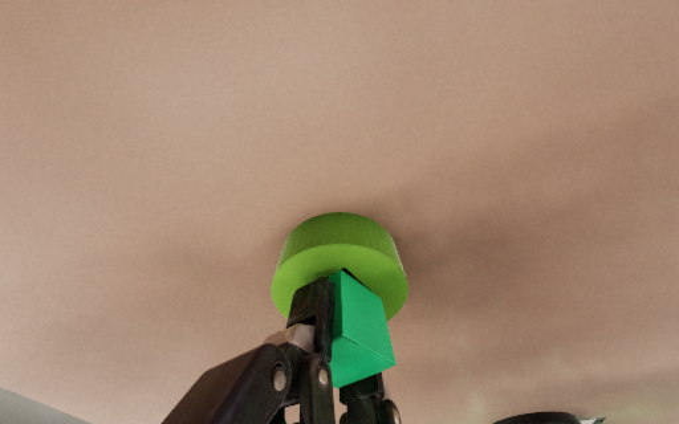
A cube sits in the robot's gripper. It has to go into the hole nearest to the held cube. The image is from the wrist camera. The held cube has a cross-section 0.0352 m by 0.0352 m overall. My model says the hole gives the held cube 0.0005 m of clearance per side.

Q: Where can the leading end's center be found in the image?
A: (339, 299)
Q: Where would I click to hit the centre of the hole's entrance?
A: (339, 297)
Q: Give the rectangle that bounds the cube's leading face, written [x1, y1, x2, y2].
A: [297, 268, 381, 324]
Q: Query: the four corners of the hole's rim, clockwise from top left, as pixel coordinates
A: (297, 294), (344, 267), (381, 300), (335, 322)
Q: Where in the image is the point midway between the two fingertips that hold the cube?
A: (336, 307)
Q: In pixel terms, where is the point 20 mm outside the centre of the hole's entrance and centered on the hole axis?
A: (340, 330)
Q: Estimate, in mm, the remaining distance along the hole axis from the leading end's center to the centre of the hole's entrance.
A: 3 mm
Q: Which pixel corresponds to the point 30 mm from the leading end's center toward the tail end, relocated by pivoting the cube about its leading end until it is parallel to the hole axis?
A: (340, 354)
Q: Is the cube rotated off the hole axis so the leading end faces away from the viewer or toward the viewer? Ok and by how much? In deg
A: away, 1 deg
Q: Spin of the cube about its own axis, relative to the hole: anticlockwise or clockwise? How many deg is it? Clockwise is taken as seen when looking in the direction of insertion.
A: anticlockwise, 5 deg
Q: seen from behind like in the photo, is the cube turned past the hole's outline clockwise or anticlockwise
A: anticlockwise
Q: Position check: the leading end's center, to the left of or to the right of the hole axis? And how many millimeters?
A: 0 mm
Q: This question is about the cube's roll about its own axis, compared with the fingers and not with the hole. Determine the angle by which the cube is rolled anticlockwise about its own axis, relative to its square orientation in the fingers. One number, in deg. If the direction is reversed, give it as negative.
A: 7
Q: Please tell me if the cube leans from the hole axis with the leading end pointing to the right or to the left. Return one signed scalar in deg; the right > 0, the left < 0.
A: -1
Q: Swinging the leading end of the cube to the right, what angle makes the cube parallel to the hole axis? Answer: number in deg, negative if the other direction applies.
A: 1
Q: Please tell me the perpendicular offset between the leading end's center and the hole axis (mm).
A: 2 mm
